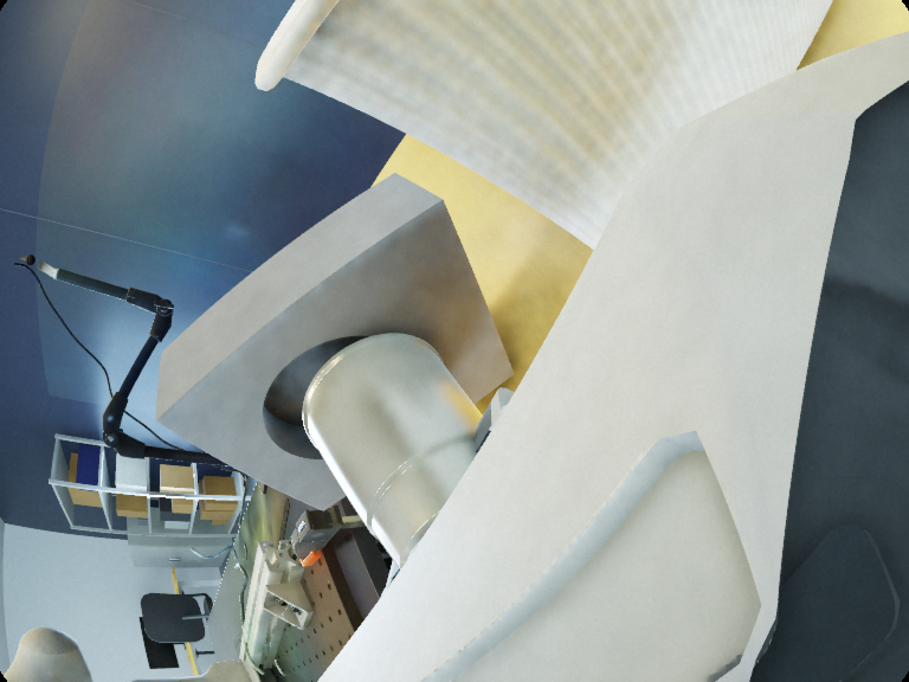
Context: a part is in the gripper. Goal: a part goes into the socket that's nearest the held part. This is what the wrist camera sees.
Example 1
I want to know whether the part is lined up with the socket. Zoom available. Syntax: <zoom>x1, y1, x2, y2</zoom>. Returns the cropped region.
<zoom>180, 250, 550, 620</zoom>
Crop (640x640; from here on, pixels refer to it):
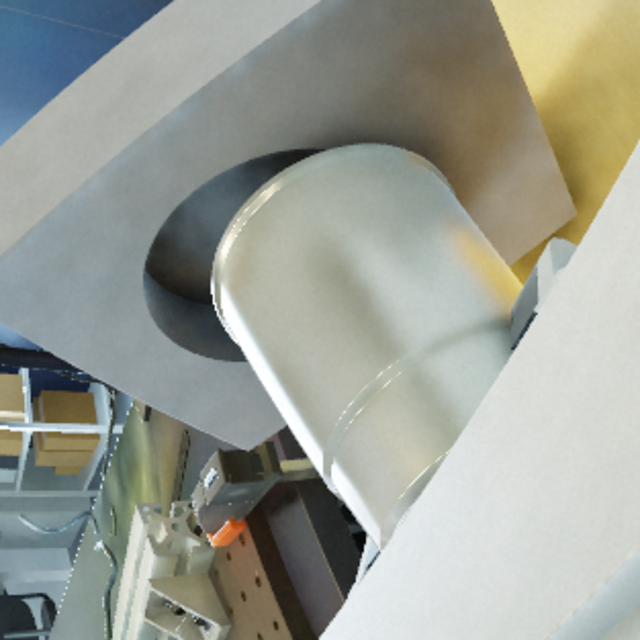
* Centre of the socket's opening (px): (283, 268)
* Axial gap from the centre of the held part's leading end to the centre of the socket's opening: 3.9 mm

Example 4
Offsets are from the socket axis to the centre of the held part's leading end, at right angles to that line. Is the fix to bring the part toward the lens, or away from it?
Toward the lens, 3.0 mm.

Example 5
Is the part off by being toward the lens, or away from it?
Away from the lens, 3.0 mm.
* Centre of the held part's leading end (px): (341, 262)
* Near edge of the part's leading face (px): (294, 161)

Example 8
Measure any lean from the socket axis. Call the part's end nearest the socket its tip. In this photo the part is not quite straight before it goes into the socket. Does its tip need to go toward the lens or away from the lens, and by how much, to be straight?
Toward the lens, 5°

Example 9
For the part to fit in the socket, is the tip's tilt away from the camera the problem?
Yes
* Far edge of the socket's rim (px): (325, 340)
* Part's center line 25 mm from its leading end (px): (387, 330)
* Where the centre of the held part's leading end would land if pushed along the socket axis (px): (335, 251)
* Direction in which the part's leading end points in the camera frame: [-0.53, -0.47, 0.71]
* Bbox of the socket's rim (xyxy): [142, 148, 411, 361]
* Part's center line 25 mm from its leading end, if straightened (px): (385, 338)

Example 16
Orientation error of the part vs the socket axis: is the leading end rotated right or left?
Left

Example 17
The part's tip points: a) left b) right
a
